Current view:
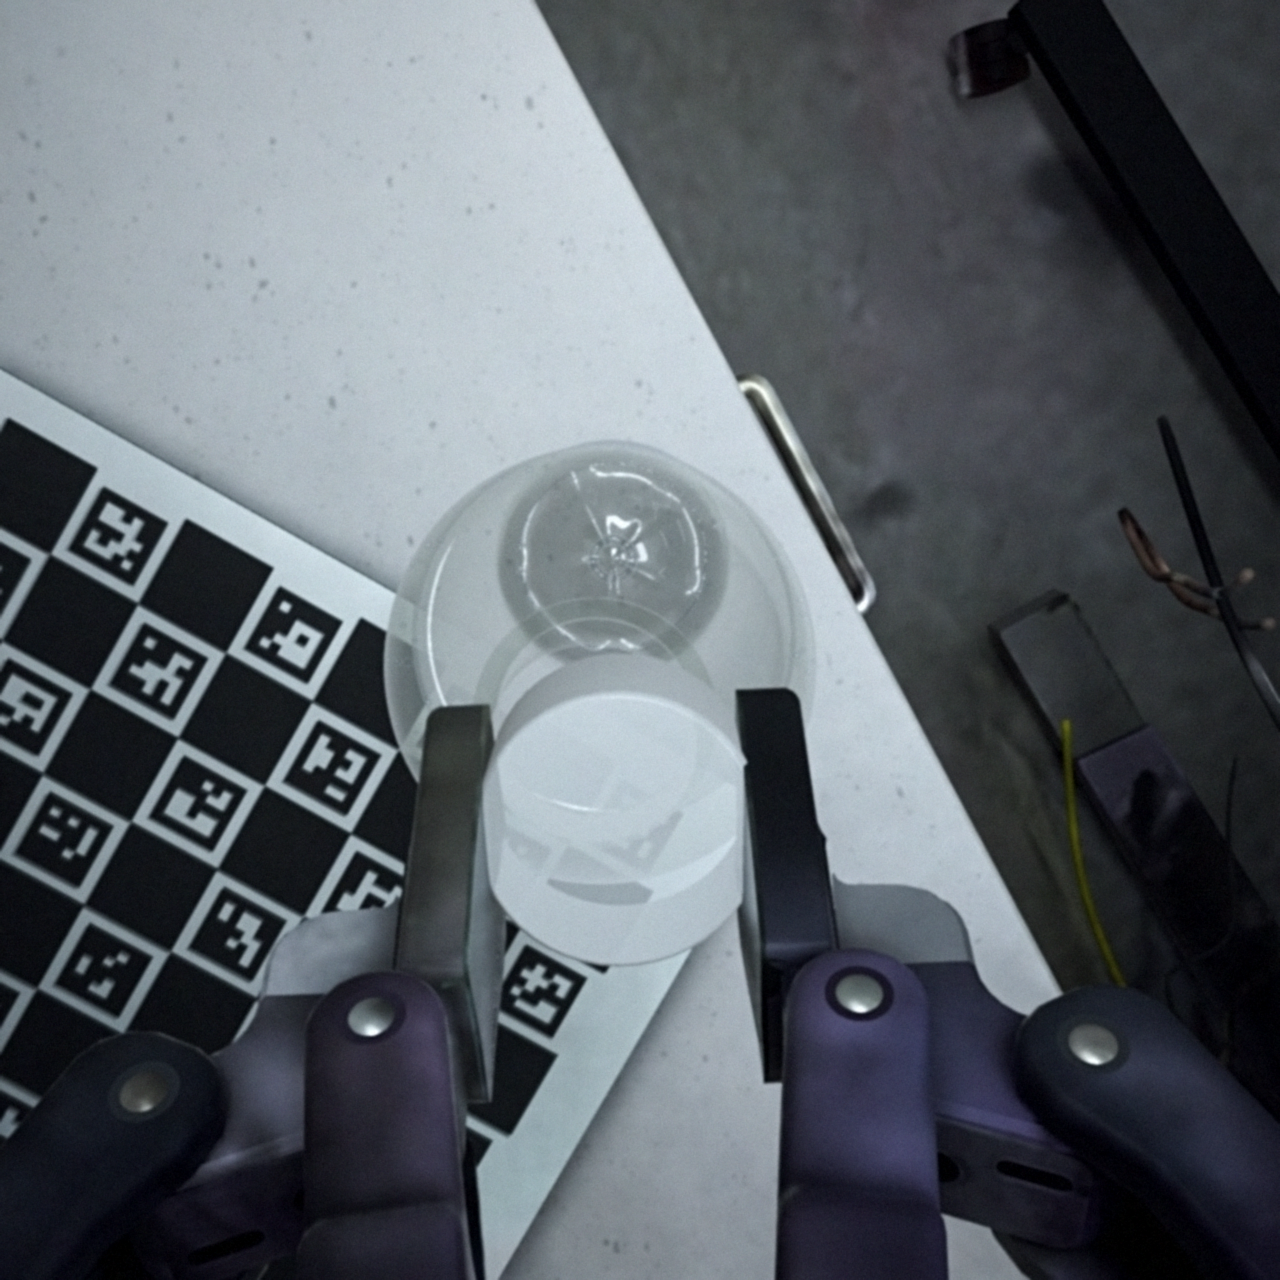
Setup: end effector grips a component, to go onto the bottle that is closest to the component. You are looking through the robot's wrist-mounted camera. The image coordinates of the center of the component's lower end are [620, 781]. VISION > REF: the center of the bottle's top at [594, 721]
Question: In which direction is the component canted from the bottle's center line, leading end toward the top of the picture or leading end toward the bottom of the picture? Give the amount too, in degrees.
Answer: up, 4°
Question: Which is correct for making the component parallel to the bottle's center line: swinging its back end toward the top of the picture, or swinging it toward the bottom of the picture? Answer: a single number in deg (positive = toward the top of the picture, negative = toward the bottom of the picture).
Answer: 4
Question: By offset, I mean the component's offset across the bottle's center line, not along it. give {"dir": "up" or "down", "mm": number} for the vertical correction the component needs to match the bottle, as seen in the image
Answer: {"dir": "up", "mm": 0.6}
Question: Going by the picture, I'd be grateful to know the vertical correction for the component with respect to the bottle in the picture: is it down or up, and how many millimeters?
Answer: Up, 0.6 mm
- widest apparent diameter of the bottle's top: 248 px
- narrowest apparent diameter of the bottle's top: 242 px
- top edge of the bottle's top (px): [594, 598]
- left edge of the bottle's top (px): [470, 722]
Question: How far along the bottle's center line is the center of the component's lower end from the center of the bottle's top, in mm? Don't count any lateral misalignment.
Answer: Can't tell exactly when looking along the axis: roughly 18 to 39 mm. A look from the side would help.
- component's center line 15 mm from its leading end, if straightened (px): [619, 814]
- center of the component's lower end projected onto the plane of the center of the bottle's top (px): [621, 726]
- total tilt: 4°
